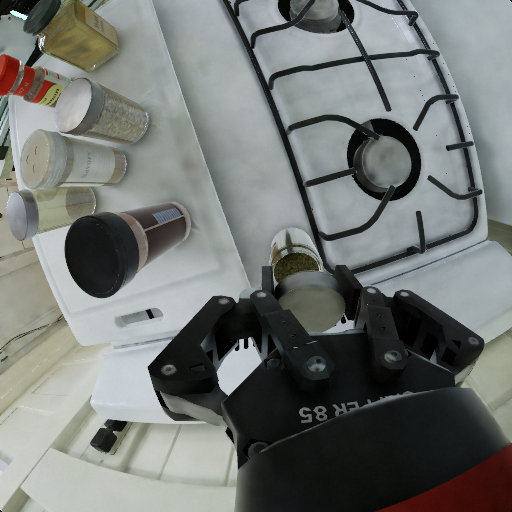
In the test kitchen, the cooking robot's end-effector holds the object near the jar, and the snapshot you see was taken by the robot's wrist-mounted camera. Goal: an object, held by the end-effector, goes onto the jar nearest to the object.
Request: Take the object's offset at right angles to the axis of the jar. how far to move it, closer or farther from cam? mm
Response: closer, 3.9 mm
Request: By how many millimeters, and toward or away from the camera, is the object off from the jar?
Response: 3.9 mm away from the camera.
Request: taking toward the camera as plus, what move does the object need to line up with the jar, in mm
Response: +3.9 mm
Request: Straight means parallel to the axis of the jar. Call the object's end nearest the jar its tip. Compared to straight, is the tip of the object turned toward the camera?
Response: Yes
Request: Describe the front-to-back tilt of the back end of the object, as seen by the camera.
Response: Leaning away from the camera
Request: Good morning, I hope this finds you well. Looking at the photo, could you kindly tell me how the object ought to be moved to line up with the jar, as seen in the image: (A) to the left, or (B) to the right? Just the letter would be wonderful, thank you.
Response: A
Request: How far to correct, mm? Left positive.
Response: 3.9 mm
